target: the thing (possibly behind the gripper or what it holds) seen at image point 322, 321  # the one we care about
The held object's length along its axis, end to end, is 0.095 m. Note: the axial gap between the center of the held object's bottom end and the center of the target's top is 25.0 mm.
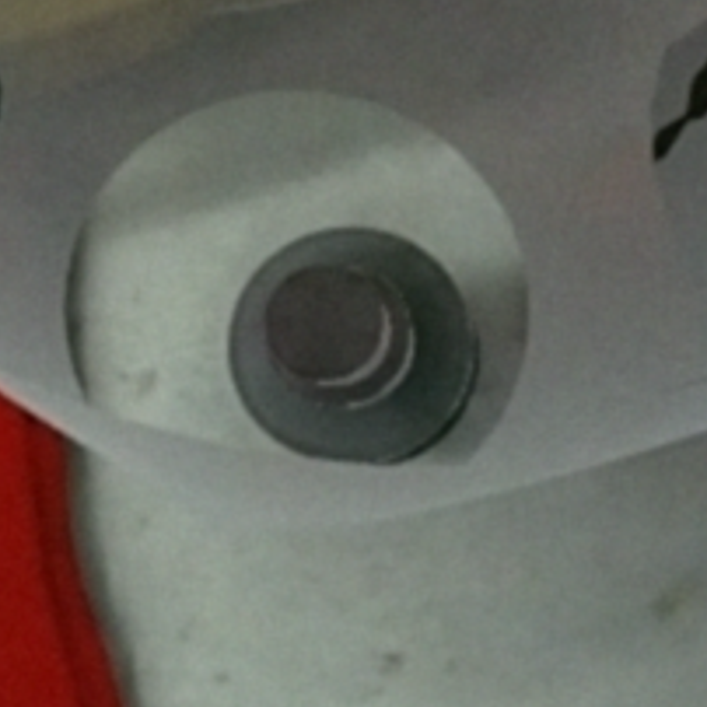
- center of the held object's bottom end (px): (298, 300)
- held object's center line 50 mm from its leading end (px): (329, 111)
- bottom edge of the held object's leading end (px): (300, 532)
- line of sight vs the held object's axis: 14°
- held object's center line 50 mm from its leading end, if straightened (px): (191, 204)
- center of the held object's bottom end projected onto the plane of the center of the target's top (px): (323, 322)

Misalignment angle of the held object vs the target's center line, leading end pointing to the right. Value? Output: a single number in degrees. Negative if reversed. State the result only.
-10

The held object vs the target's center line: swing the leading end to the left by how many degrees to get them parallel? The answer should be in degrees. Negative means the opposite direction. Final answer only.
-10

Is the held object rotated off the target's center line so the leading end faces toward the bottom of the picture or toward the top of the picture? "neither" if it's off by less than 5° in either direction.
down
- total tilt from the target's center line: 12°
